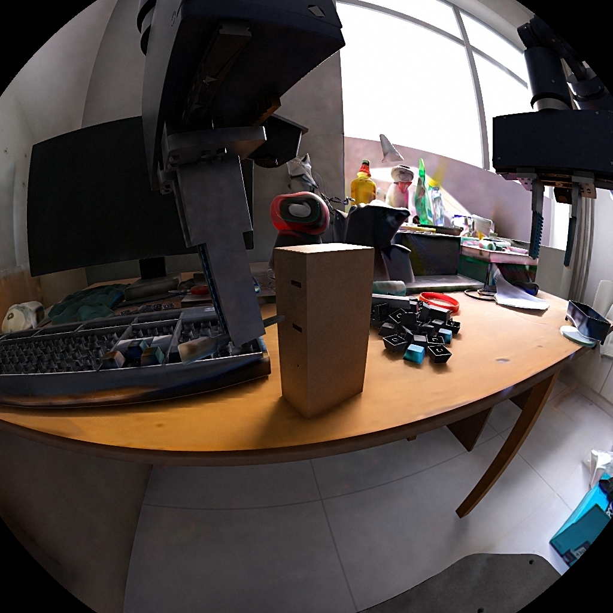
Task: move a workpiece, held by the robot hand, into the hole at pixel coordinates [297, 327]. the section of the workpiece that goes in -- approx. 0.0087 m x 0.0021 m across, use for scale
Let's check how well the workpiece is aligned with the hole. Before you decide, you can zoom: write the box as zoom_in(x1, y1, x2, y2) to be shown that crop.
zoom_in(230, 280, 330, 380)
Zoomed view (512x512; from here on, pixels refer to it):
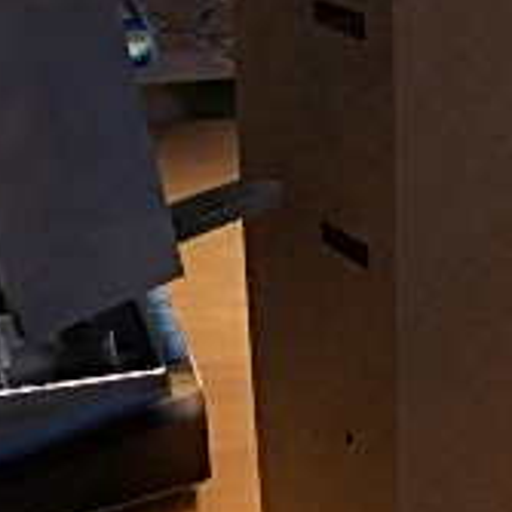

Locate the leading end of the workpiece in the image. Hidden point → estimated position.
x=273, y=185

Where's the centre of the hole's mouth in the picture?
x=344, y=244

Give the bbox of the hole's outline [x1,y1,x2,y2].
[320, 218, 369, 270]

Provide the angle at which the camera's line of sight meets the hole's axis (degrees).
60

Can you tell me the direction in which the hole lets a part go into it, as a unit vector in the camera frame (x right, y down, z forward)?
[0.82, -0.20, 0.54]

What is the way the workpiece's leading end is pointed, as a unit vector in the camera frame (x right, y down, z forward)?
[0.80, -0.29, 0.53]

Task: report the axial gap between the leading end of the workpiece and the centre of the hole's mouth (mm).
4.0

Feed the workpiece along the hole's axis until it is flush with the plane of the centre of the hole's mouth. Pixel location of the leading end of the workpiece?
x=304, y=178

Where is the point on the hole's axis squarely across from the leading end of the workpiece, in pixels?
x=313, y=253

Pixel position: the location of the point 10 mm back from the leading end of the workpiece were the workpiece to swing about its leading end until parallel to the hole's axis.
x=191, y=206

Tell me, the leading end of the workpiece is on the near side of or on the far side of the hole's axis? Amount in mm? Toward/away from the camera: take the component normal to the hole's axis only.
4.7 mm to the far side

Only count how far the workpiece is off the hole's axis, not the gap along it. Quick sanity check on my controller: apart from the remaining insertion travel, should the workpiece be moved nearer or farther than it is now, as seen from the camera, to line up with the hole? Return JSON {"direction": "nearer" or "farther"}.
{"direction": "nearer"}

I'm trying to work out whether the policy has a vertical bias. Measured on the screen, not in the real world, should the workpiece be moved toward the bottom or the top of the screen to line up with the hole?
Bottom

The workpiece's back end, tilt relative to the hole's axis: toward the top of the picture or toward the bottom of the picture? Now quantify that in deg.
6 degrees down

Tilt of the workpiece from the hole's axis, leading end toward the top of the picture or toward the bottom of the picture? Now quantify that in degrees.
6 degrees up

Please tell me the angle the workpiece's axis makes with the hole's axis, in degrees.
6
